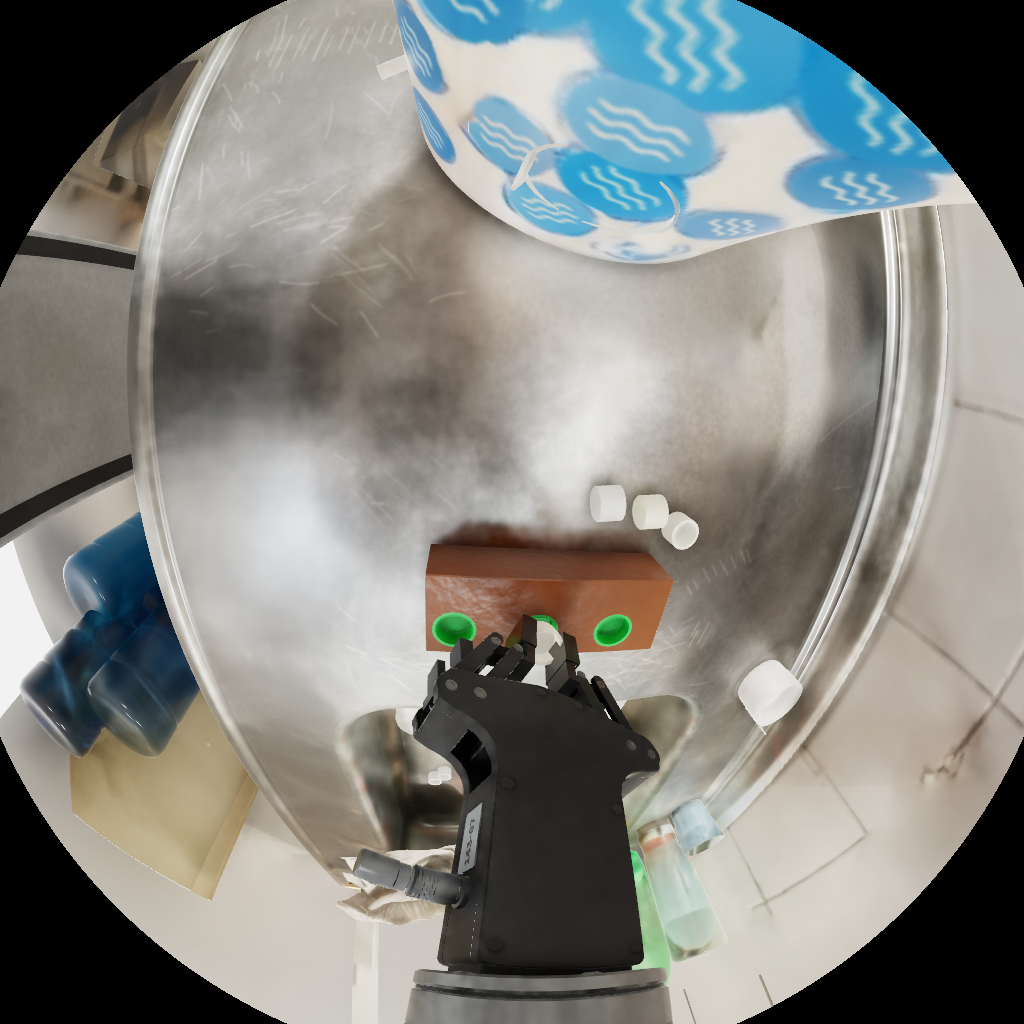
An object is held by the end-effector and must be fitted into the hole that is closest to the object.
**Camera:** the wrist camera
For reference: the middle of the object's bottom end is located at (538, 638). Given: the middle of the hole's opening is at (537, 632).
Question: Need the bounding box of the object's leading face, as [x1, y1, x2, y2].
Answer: [519, 620, 556, 655]

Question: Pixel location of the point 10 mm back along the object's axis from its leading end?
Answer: (542, 644)

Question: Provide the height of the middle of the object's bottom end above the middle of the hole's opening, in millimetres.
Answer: 8.8 mm

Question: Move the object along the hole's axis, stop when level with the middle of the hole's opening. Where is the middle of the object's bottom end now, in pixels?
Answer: (535, 627)

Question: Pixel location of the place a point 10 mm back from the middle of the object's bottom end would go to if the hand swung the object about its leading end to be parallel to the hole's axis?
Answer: (541, 651)

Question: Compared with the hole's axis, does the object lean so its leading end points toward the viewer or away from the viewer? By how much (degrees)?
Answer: away, 21.3°

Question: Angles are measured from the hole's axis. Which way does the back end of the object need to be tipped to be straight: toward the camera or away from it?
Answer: The back end needs to be tipped away from the camera.

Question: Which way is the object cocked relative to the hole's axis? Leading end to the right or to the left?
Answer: left

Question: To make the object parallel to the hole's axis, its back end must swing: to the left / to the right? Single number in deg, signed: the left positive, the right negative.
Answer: 6.2

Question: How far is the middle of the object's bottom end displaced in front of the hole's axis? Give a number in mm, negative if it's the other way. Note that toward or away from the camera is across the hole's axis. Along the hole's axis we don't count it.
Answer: 3.2

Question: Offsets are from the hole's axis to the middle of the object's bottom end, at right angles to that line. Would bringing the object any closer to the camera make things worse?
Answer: Yes
